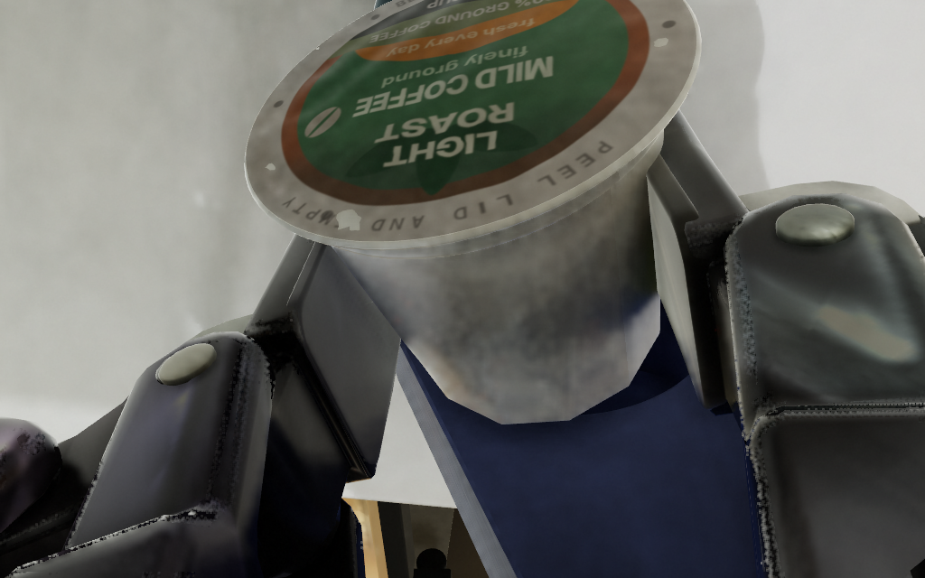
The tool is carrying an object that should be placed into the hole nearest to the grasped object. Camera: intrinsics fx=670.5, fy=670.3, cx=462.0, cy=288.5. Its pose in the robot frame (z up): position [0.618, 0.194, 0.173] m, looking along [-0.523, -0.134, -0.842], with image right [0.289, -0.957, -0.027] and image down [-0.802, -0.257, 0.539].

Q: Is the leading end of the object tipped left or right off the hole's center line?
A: right
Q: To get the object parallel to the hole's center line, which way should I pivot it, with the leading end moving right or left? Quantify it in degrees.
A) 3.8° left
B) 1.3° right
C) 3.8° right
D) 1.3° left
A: A
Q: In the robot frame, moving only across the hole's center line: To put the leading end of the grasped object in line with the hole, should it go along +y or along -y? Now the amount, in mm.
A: -y, 6.0 mm
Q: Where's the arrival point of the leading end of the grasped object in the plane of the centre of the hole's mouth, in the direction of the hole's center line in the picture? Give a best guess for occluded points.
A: (548, 370)
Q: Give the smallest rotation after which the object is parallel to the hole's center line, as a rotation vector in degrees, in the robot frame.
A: [-8, 13, -4]
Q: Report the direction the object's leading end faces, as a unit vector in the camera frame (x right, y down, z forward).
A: [0.28, 0.64, 0.72]
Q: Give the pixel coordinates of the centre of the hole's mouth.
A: (582, 328)
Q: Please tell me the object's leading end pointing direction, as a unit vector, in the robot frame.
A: [-0.80, -0.53, -0.27]
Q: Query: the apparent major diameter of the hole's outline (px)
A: 251 px
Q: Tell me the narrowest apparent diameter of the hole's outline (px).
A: 149 px
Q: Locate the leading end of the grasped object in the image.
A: (538, 323)
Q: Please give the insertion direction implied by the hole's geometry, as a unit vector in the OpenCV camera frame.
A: [0.22, 0.82, 0.52]
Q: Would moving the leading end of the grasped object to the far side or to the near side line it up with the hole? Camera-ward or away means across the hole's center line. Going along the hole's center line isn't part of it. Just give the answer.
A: far side
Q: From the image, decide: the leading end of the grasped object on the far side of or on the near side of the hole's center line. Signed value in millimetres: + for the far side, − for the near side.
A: -9.8
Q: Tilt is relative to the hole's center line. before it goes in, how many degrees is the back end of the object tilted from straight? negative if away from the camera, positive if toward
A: +15.4°
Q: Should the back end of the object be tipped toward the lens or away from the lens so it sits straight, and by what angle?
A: Away from the lens, 15.4°
